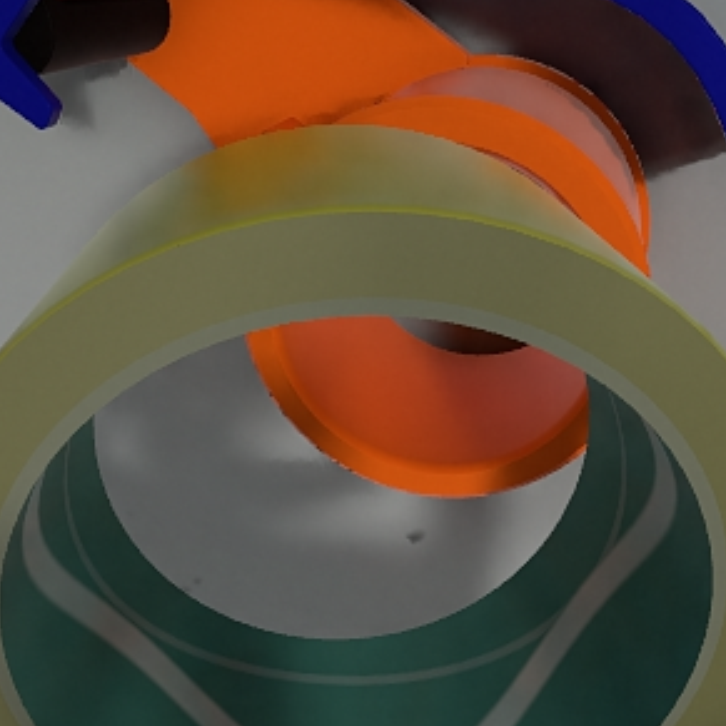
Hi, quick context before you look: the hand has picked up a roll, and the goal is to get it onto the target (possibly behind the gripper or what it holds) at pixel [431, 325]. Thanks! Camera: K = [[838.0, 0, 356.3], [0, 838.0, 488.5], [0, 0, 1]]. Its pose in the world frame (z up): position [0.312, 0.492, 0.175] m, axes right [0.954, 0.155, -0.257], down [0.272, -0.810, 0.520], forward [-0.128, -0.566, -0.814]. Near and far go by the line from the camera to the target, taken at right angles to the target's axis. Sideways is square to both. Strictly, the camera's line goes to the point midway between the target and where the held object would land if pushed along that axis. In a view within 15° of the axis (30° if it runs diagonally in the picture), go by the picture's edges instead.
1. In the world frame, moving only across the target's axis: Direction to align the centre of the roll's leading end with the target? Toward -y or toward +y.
+y

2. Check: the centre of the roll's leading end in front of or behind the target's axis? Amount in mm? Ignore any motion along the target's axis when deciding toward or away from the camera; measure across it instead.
behind, 11.3 mm

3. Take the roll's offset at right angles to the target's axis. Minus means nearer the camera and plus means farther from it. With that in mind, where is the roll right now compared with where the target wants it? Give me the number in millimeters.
+11.3 mm

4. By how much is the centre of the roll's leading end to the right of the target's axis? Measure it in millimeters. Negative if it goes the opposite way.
-2.7

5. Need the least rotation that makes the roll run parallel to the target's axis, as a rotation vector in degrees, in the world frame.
[4, -18, 0]

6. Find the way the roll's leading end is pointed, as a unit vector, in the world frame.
[-0.30, -0.07, -0.95]

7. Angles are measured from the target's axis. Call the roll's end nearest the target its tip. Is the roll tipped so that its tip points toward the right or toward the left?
Its tip points toward the left.

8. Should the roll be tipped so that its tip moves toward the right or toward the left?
Its tip should move toward the right.

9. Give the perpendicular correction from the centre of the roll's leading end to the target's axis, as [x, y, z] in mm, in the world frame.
[5.6, 10.2, 0.0]

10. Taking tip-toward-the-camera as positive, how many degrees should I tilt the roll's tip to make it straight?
9 degrees

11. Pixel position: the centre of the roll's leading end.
(345, 452)

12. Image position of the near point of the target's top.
(539, 125)

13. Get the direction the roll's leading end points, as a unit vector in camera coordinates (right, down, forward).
[-0.05, -0.52, 0.85]

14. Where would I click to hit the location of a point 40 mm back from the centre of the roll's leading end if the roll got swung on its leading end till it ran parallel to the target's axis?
(252, 618)

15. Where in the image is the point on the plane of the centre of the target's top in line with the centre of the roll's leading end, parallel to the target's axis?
(391, 368)
